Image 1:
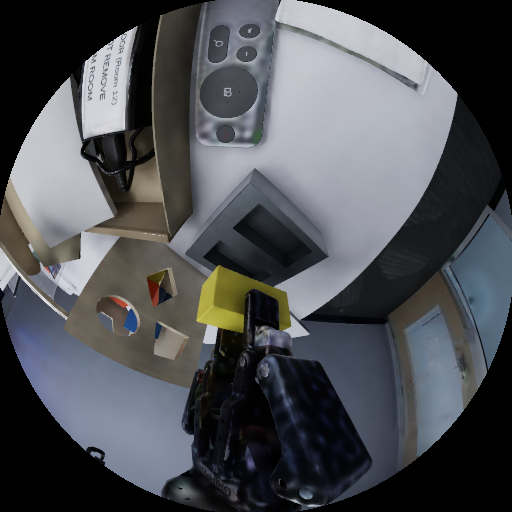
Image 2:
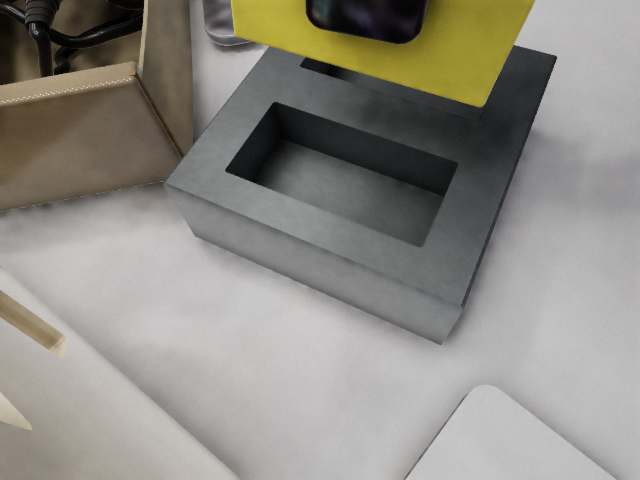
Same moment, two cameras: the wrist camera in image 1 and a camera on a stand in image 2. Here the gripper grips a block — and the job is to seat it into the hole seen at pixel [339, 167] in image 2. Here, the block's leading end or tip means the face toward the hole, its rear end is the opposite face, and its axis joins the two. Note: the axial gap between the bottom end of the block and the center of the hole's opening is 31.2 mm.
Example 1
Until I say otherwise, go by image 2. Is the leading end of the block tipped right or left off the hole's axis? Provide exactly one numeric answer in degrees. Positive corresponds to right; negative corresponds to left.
-7
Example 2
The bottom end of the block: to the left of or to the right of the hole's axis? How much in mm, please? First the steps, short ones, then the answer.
Leading end at [371, 35], hole at [339, 167]
Gap along the axis ≈ 31.2 mm
Pushed straight in, it lands at [367, 126]
Its miss has a component of 27.2 px right
Scale that way ≈ 3.47 px/mm
Offset = 27.2 / 3.47 = 7.8 mm
=> right, 7.8 mm
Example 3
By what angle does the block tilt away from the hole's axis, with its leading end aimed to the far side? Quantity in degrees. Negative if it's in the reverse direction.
-2
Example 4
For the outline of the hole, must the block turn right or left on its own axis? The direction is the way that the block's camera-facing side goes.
left
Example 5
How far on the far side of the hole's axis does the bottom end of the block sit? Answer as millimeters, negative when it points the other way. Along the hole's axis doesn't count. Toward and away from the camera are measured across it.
+14.9
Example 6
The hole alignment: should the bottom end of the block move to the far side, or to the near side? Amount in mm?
near side, 14.9 mm
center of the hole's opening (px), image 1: [237, 266]
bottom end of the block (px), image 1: [245, 289]
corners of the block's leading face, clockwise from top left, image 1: [218, 264], [287, 291], [265, 306], [202, 285]
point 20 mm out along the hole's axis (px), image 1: [233, 284]
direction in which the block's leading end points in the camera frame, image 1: [-0.02, -0.72, 0.69]
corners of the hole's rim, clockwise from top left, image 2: [273, 101], [459, 163], [421, 248], [223, 171]
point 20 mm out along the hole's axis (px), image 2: [338, 116]
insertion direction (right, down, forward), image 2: [0.06, 0.47, 0.88]
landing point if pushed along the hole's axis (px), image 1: [250, 258]
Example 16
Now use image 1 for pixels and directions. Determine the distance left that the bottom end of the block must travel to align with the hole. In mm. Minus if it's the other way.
+9.8
